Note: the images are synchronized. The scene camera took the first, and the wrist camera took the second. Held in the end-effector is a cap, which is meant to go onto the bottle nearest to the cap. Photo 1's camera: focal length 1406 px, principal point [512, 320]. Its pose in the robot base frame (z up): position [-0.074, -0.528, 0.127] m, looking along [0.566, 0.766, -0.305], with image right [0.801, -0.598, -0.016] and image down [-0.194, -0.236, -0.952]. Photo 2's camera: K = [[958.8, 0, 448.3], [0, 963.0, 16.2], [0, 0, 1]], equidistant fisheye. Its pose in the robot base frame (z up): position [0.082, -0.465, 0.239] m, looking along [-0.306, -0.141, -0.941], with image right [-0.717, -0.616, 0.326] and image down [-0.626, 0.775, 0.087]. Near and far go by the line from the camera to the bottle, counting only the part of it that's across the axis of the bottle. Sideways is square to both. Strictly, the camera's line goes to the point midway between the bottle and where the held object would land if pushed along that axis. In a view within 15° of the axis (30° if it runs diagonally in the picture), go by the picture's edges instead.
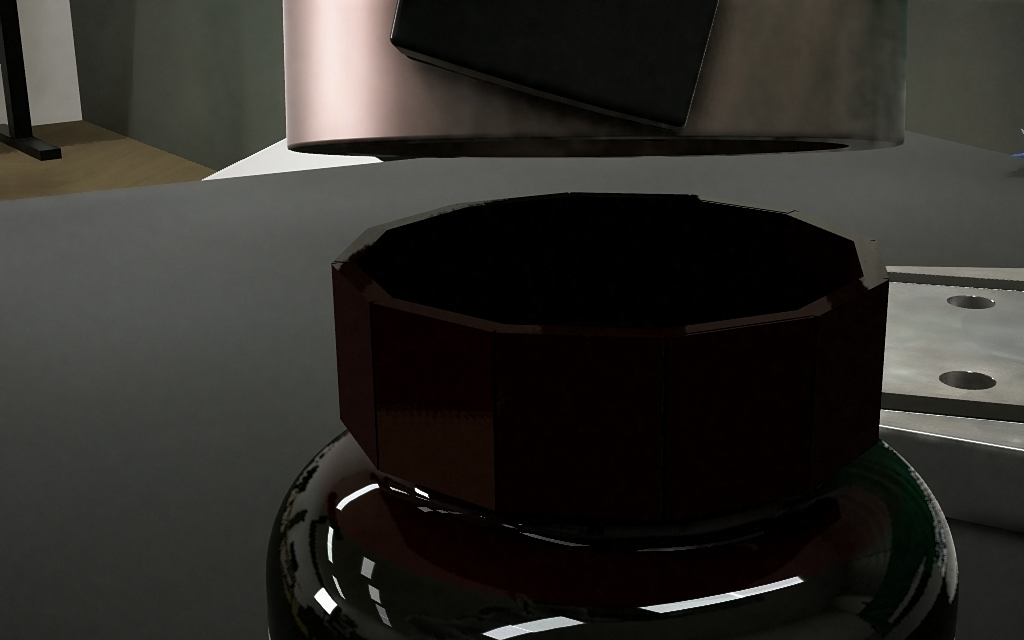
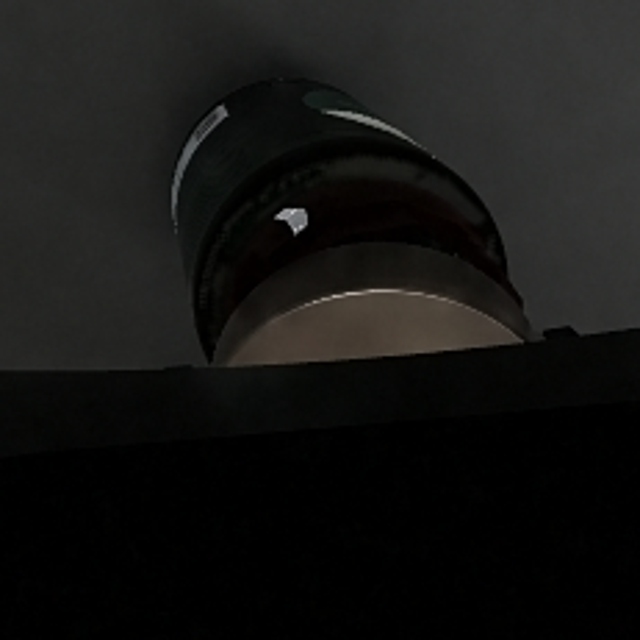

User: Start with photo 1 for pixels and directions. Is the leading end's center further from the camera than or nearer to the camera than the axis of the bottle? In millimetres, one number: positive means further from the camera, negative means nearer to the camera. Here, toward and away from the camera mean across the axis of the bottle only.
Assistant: +5.6

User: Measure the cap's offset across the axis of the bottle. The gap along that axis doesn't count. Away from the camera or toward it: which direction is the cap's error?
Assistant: Away from the camera.

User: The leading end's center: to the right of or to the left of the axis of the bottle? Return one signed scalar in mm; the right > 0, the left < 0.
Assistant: -1.5

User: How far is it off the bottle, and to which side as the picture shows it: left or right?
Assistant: 1.5 mm to the left

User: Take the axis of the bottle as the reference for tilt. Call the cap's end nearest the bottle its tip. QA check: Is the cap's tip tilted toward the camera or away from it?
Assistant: The tip is tilted 13° toward the camera.

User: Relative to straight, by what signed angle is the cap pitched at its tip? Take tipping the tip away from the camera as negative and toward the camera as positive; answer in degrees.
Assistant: +13°

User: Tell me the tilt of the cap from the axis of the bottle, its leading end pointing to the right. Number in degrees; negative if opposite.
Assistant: 0
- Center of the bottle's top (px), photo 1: [608, 250]
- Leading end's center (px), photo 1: [591, 149]
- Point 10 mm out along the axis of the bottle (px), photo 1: [609, 137]
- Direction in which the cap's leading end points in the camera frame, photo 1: [0.01, 1.00, 0.09]
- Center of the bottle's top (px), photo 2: [396, 358]
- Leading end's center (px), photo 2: [378, 395]
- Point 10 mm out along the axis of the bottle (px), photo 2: [413, 384]
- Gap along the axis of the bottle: 7.9 mm
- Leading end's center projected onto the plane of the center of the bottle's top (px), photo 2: [366, 375]
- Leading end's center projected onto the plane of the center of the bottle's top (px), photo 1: [591, 234]

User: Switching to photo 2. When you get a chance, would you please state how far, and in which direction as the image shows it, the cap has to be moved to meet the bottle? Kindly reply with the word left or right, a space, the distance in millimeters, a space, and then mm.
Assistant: right 5.8 mm
